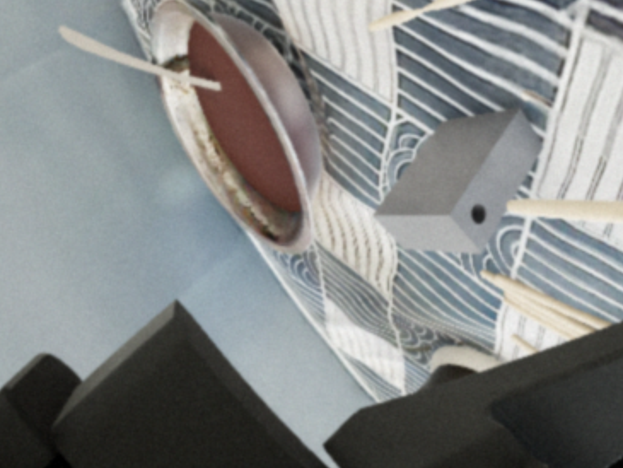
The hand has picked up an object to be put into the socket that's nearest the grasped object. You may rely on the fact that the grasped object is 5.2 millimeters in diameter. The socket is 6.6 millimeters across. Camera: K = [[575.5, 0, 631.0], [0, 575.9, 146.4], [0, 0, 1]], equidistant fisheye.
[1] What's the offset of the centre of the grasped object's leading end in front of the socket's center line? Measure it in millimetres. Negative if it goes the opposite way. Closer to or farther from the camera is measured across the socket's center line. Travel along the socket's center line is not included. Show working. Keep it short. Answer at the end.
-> Leading end at [510, 206], socket at [478, 213]
Gap along the axis ≈ 9.9 mm
Pushed straight in, it lands at [488, 206]
Its miss has a component of 10.1 px away from the viewer
Scale that way ≈ 2.17 px/mm
Offset = 10.1 / 2.17 = 4.7 mm
Final answer: -4.7
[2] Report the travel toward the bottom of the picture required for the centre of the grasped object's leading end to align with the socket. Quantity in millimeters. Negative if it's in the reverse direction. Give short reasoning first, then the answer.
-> Leading end at [510, 206], socket at [478, 213]
Gap along the axis ≈ 9.9 mm
Pushed straight in, it lands at [488, 206]
Its miss has a component of 7.1 px toward the top of the picture
Scale that way ≈ 3.1 px/mm
Offset = 7.1 / 3.1 = 2.3 mm
Final answer: 2.3
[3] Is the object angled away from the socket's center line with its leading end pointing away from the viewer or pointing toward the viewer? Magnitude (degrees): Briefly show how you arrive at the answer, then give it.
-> If it were straight, the object would be seen about 48° from end-on
It's seen about 26° from end-on
Its tail end leans 48 - 26 = 22° toward the viewer, so its leading end points away from the viewer
Final answer: away, 22 deg
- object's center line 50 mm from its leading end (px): [601, 211]
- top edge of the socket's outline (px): [478, 203]
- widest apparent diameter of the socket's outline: 20 px
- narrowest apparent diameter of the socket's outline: 14 px
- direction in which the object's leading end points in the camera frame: [-0.61, 0.06, 0.79]
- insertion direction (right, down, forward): [-0.86, 0.08, 0.50]
